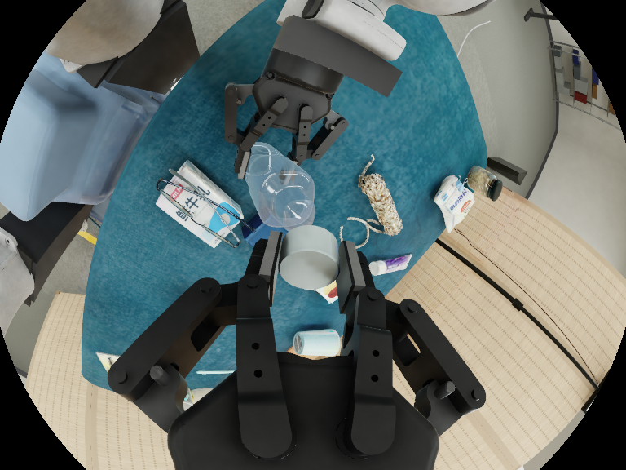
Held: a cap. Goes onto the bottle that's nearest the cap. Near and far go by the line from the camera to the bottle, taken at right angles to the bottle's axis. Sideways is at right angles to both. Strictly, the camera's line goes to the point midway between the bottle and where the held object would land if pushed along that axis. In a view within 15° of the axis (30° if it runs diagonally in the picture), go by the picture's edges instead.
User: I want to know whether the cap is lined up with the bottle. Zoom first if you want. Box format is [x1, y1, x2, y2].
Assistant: [230, 180, 370, 320]
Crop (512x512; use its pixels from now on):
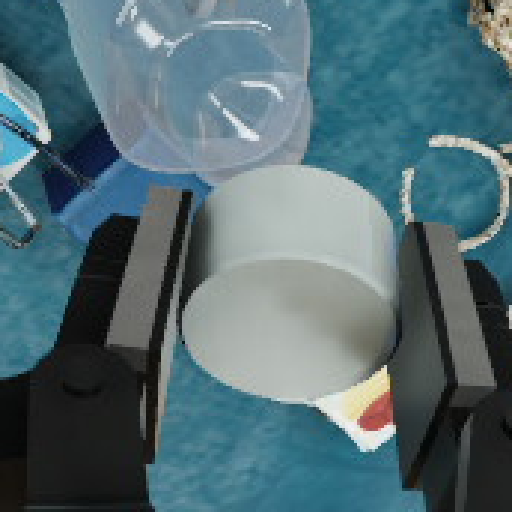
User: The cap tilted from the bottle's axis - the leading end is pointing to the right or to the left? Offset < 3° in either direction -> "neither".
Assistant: Right
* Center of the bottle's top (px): [253, 131]
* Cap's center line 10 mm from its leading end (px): [290, 294]
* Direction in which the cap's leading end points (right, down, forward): [0.02, -0.67, 0.75]
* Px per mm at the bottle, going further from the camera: 4.1
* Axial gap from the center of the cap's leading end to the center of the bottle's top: 38.0 mm
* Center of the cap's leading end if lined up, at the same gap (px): [333, 235]
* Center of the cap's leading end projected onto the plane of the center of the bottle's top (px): [219, 140]
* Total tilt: 26°
